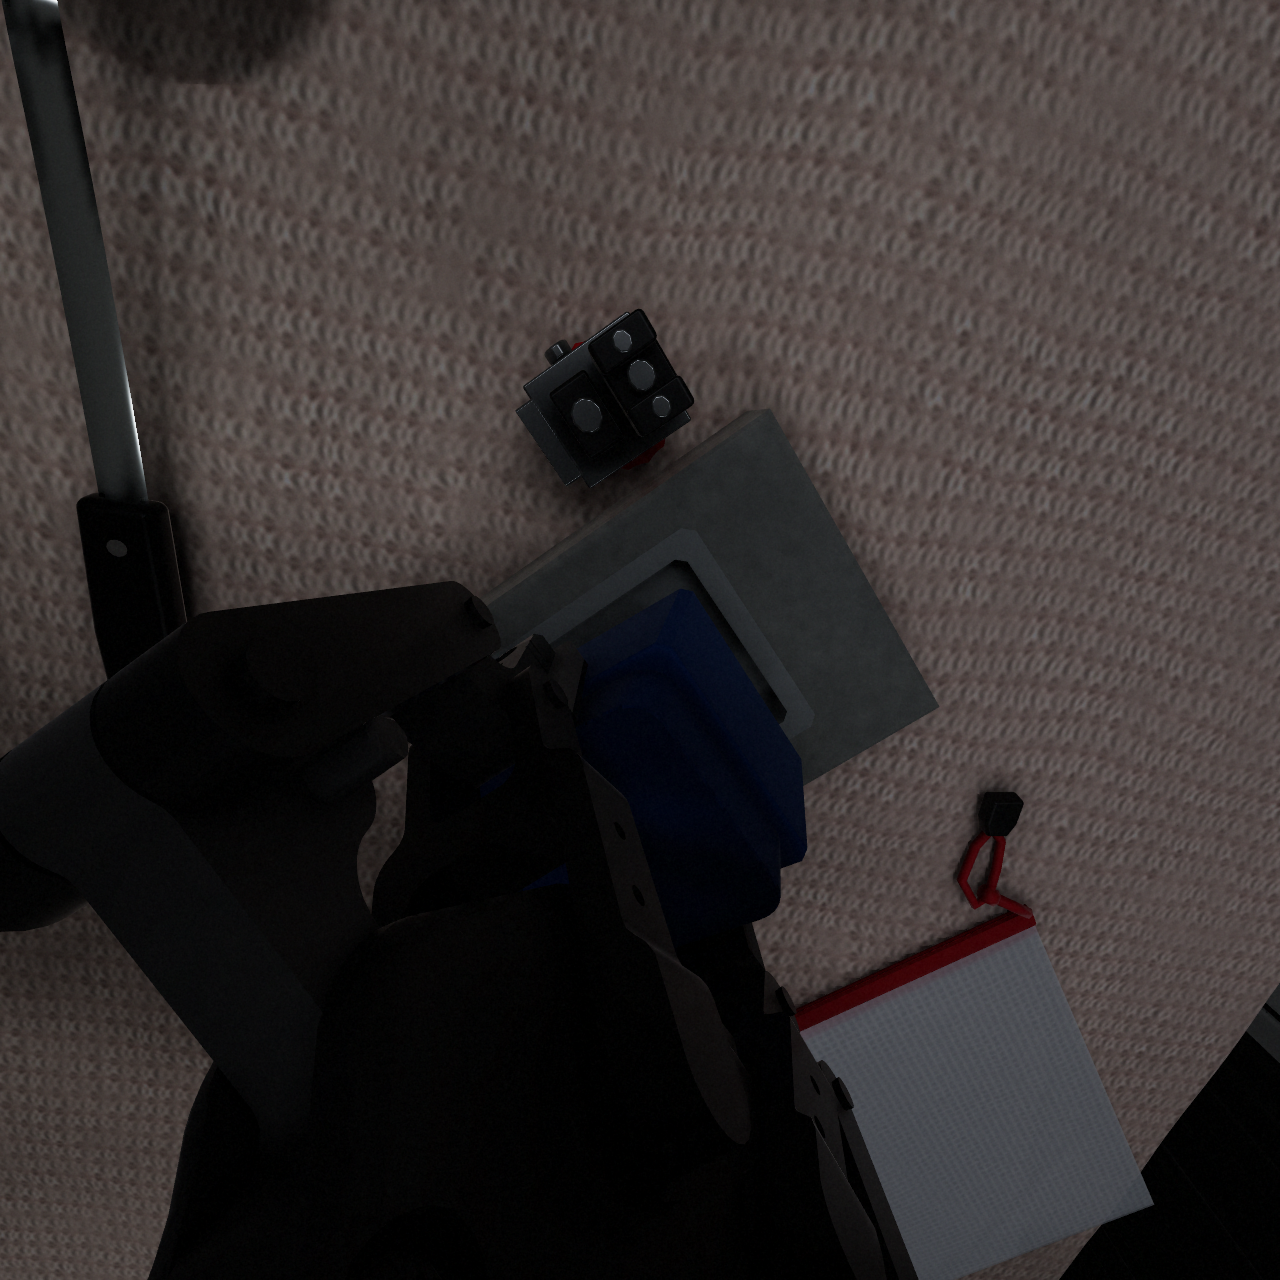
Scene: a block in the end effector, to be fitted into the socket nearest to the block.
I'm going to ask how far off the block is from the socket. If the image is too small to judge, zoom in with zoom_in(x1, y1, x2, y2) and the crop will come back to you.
zoom_in(410, 290, 950, 830)
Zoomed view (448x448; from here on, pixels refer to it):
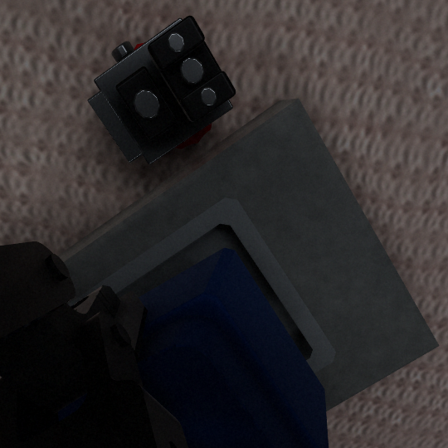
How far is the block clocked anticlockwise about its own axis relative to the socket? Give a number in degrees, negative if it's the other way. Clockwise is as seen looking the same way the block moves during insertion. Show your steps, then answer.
Across its leading end, its midline runs from [151, 289] to [248, 426]
Matched to the socket, that would run from [150, 289] to [248, 426]
So it's rolled about 0°
Final answer: 0
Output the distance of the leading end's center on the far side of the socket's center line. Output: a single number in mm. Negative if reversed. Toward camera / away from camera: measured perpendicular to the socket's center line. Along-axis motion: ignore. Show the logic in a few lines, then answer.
Leading end at [201, 360], socket at [199, 337]
Gap along the axis ≈ 16.4 mm
Pushed straight in, it lands at [199, 340]
Its miss has a component of 2.8 px further from the camera
Scale that way ≈ 2.52 px/mm
Offset = 2.8 / 2.52 = 1.1 mm
Final answer: 1.1
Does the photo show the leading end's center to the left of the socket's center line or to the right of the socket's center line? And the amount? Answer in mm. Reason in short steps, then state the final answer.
Leading end at [201, 360], socket at [199, 337]
Gap along the axis ≈ 16.4 mm
Pushed straight in, it lands at [199, 340]
Its miss has a component of 0.3 px to the left
Scale that way ≈ 2.75 px/mm
Offset = 0.3 / 2.75 = 0.1 mm
Final answer: Left, 0.1 mm
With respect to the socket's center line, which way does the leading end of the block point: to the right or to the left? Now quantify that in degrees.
Right, 14°
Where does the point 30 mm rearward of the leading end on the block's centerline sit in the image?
[182, 413]
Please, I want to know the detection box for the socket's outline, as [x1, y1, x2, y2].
[77, 219, 316, 439]
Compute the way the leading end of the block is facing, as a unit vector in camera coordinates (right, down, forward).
[0.20, -0.38, 0.91]
